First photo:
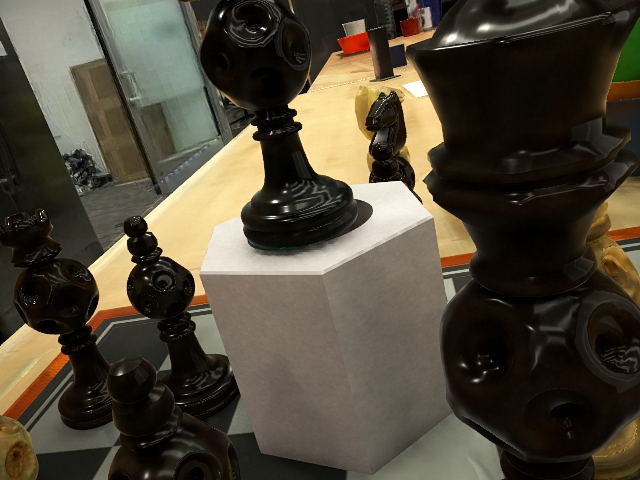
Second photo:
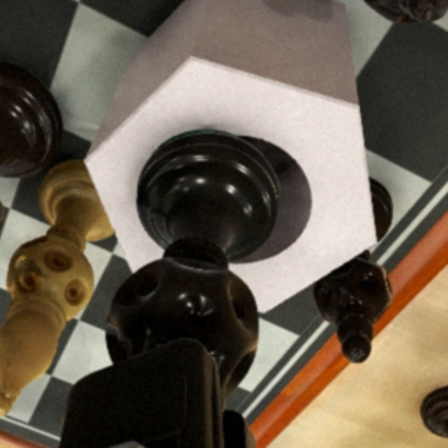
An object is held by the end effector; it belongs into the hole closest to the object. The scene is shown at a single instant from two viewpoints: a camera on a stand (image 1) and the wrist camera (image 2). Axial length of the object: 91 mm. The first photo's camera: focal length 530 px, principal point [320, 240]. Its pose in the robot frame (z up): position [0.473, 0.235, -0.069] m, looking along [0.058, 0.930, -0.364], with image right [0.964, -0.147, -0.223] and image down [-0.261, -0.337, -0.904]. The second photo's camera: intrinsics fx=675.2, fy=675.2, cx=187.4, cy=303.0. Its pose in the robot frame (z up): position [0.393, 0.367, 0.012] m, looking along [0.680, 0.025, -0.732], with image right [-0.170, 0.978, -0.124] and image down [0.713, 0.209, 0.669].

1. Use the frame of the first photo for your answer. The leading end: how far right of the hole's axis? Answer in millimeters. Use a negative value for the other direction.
-2.6
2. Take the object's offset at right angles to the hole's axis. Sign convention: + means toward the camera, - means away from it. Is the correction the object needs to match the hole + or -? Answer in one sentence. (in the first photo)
The correction is -.
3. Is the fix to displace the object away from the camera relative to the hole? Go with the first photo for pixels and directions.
Yes
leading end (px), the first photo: [302, 225]
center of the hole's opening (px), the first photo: [311, 221]
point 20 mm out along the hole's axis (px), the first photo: [294, 153]
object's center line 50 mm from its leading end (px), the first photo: [251, 33]
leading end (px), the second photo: [208, 191]
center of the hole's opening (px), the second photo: [232, 204]
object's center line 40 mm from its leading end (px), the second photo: [186, 311]
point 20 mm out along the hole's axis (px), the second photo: [225, 257]
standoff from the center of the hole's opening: 1.5 mm
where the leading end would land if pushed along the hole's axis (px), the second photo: [208, 188]
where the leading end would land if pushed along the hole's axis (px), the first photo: [303, 230]
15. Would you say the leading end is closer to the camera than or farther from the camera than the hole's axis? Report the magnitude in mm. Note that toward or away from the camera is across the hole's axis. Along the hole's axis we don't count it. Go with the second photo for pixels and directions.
closer, 3.3 mm
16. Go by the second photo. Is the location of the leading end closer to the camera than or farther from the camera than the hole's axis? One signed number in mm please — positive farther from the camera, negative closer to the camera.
-3.3
